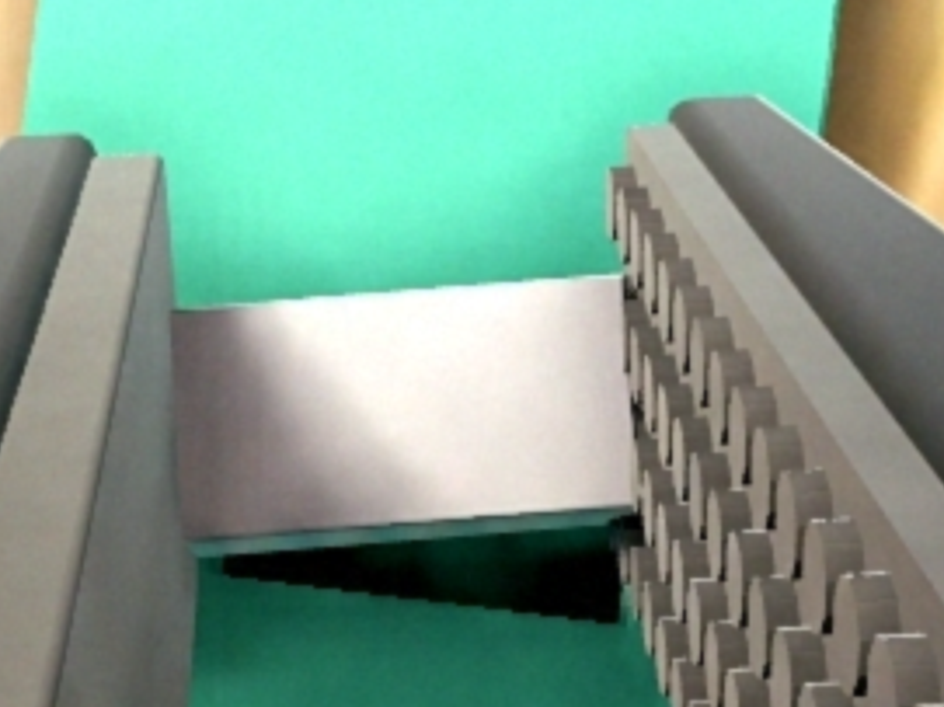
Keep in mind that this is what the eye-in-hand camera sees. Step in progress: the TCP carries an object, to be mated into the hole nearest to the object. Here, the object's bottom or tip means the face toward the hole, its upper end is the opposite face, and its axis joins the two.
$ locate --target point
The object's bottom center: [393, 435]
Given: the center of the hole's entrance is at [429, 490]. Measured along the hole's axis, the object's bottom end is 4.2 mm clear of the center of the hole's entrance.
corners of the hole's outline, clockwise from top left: [233, 355], [653, 406], [626, 625], [205, 573]
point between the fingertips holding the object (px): [394, 371]
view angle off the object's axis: 6 degrees
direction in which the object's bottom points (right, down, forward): [-0.02, -0.04, 1.00]
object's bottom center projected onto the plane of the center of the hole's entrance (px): [395, 446]
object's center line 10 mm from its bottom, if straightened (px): [386, 405]

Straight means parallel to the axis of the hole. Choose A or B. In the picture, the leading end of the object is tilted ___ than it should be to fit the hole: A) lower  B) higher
B

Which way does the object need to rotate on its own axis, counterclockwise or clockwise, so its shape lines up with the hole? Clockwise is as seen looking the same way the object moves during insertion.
clockwise

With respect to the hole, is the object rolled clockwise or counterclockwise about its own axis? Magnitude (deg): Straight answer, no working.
counterclockwise, 12 degrees

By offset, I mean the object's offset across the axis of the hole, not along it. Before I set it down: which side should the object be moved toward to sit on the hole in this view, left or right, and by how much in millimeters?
Right, 1.7 millimeters

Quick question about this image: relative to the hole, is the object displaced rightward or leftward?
It's displaced leftward.

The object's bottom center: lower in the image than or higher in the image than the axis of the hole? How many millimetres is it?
higher, 2.1 mm

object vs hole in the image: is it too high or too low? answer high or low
high

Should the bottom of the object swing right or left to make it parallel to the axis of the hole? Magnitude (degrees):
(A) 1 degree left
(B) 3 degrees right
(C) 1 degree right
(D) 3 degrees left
B
